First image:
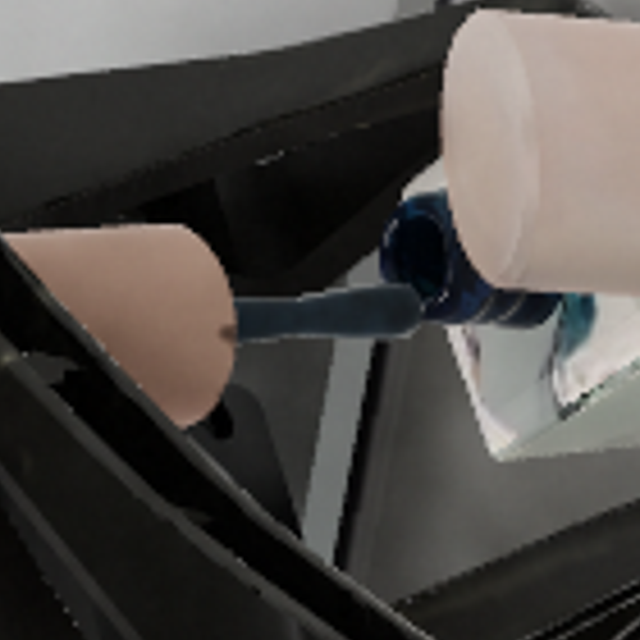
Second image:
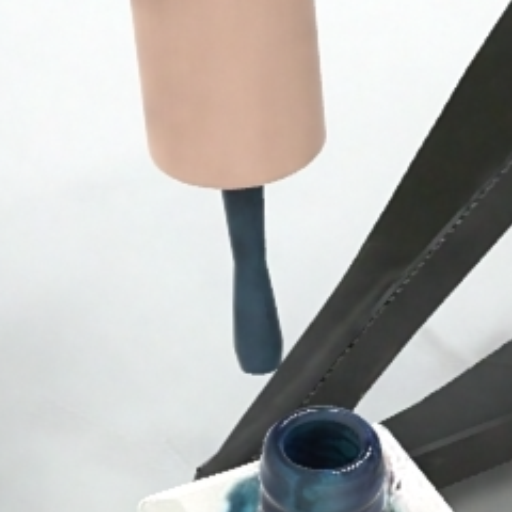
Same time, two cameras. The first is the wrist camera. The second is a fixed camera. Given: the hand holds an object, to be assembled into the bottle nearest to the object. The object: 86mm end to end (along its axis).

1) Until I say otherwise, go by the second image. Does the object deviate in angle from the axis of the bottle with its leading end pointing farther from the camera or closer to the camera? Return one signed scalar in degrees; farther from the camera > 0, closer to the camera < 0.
-1

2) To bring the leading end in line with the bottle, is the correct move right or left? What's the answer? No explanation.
right

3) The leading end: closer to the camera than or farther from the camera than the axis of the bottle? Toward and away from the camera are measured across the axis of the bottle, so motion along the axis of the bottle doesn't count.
farther
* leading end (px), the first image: [414, 309]
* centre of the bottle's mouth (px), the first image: [415, 257]
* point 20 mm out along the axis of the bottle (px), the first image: [227, 262]
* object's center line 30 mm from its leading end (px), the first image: [121, 329]
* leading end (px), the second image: [260, 369]
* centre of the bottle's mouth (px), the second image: [322, 440]
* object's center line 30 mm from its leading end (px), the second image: [232, 91]
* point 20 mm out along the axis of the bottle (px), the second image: [323, 270]
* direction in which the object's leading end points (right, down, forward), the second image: [0.06, 0.79, 0.61]
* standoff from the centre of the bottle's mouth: 5.2 mm
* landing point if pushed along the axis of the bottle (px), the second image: [261, 410]
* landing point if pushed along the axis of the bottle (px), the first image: [460, 307]

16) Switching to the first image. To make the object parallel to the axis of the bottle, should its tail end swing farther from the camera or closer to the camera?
farther

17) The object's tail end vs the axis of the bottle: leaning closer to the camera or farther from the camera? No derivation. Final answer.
closer
